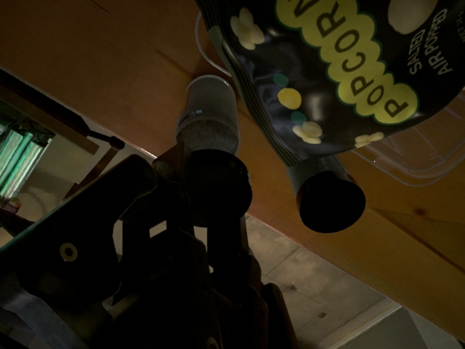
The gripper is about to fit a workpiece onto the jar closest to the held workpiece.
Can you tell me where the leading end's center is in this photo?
(209, 182)

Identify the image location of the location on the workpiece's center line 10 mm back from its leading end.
(209, 195)

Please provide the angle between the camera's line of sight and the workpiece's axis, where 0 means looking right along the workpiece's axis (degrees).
40°

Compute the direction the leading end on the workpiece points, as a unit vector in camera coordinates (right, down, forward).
[-0.05, -0.62, 0.78]

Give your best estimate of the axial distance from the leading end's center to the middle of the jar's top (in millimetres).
32.4 mm

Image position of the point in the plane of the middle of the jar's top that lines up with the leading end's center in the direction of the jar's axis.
(210, 154)

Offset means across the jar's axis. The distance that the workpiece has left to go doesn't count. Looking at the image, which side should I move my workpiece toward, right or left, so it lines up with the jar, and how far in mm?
Left, 2.2 mm

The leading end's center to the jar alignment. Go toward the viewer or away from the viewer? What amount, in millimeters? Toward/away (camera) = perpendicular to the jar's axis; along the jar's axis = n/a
Toward, 6.8 mm

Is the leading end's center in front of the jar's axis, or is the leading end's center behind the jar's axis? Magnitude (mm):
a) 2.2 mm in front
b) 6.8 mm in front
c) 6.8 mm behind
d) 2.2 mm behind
c

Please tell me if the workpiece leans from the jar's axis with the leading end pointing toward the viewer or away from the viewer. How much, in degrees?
Toward, 7°

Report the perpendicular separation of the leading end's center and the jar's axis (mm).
7.1 mm
